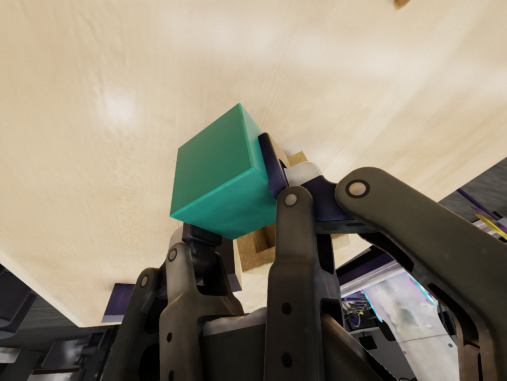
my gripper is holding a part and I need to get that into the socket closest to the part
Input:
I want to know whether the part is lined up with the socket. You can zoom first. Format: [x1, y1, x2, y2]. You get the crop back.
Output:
[150, 110, 340, 300]
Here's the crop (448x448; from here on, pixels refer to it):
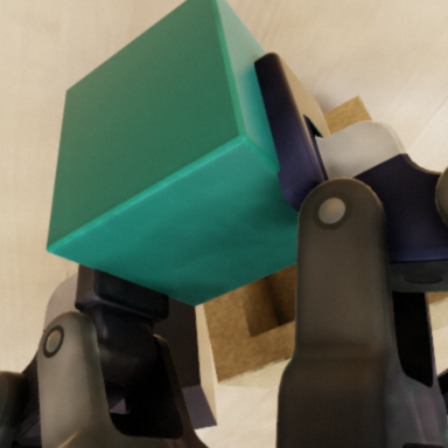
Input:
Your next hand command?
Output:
Swing the part's tail end 4.9° right and 3.4° down in the image, pivoting on its leading end. Roll it 2.6° counterclockwise, as seen from its tail end. Shift the part 1.9 mm down in the image. Then guide it straight in.
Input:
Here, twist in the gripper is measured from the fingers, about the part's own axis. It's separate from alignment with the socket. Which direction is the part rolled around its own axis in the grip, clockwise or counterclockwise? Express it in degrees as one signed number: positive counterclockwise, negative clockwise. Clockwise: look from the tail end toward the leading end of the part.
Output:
-0.7
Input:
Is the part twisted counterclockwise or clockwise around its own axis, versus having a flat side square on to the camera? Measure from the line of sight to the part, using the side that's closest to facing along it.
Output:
Clockwise
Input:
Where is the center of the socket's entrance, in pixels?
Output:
[295, 240]
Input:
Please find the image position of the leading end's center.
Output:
[252, 200]
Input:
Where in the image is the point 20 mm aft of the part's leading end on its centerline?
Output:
[208, 166]
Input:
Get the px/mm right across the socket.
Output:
3.0
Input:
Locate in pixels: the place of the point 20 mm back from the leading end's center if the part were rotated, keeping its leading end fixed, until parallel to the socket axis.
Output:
[214, 168]
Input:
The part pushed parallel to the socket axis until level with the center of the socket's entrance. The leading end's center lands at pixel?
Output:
[292, 234]
